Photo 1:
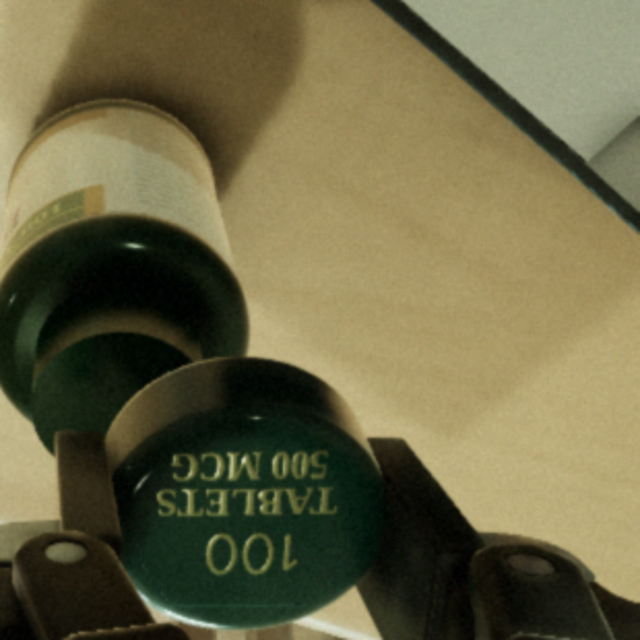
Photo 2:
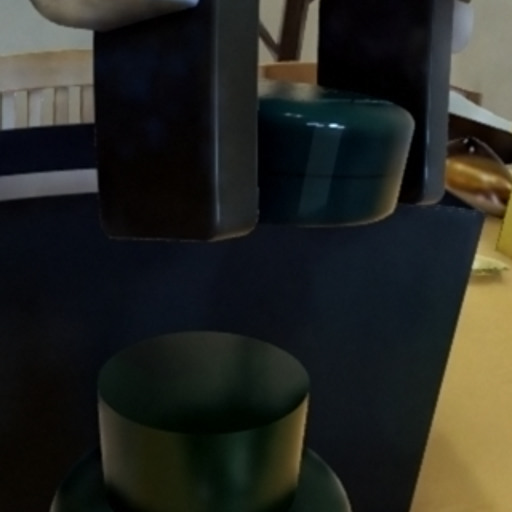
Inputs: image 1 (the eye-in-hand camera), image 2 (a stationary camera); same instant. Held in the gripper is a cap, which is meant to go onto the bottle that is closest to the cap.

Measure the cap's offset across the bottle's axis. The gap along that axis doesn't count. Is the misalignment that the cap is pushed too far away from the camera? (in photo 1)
No
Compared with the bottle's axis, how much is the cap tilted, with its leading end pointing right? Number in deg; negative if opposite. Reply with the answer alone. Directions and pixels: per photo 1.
0
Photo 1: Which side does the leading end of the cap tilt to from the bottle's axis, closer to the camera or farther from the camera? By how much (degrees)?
1° closer
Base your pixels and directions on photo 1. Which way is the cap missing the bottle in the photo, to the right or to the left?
It's missing it to the right.
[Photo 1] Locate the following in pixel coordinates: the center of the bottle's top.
[119, 409]
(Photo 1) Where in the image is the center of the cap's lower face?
[230, 466]
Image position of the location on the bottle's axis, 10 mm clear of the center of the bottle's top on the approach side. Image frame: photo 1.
[121, 442]
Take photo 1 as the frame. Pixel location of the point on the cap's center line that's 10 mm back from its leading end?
[238, 508]
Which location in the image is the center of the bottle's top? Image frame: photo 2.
[203, 375]
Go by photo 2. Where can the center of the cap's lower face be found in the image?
[263, 190]
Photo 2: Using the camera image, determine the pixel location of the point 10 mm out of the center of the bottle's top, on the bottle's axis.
[207, 312]
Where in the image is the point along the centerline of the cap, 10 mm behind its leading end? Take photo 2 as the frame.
[271, 126]
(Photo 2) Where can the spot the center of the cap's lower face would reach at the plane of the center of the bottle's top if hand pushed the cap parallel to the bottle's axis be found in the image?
[248, 332]
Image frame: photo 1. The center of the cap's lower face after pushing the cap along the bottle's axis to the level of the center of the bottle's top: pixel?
[214, 383]
